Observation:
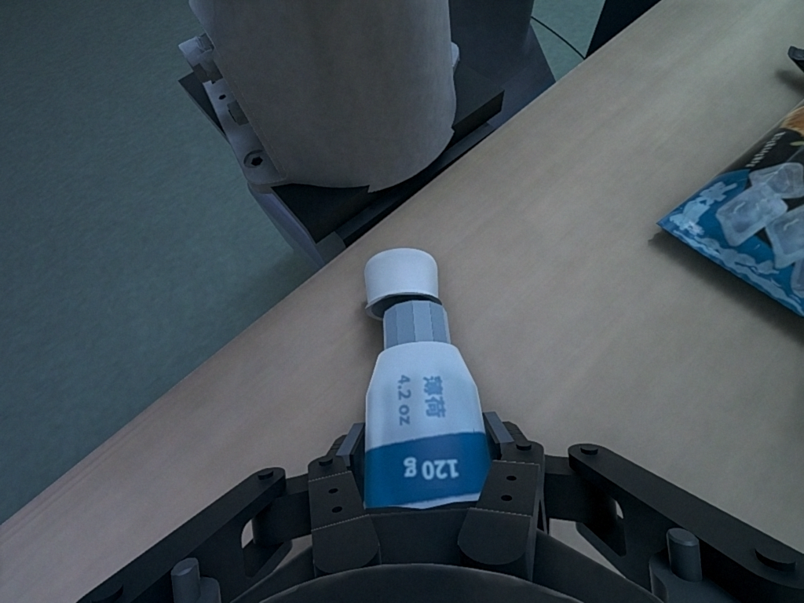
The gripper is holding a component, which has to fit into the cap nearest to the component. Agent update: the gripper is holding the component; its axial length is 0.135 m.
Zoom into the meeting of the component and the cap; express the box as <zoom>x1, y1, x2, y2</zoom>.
<zoom>260, 220, 620, 580</zoom>
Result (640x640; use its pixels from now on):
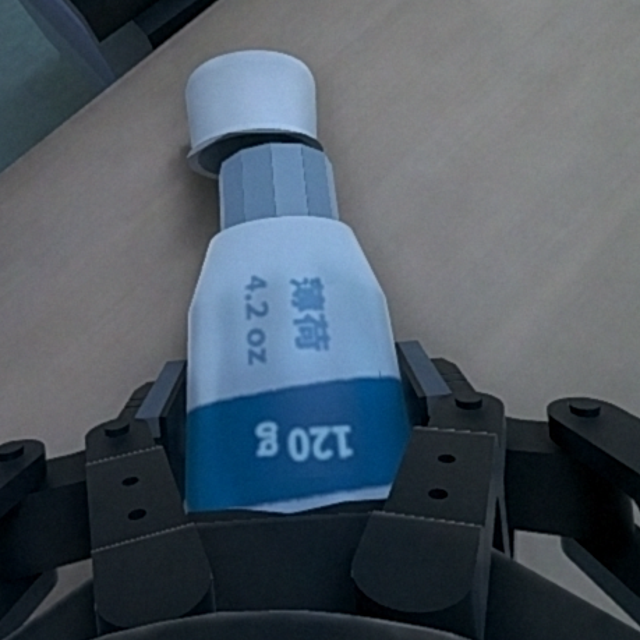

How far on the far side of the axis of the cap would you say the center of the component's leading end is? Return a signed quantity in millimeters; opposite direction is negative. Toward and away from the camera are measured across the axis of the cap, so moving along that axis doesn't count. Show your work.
Leading end at [275, 170], cap at [255, 157]
Gap along the axis ≈ 4.8 mm
Pushed straight in, it lands at [273, 155]
Its miss has a component of 0.9 px toward the camera
Scale that way ≈ 1.32 px/mm
Offset = 0.9 / 1.32 = 0.7 mm
So: -0.7

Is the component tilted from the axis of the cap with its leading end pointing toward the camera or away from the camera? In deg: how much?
away, 6°
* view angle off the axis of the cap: 67°
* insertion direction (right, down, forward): [-0.07, -0.91, 0.40]
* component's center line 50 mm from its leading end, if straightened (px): [290, 350]
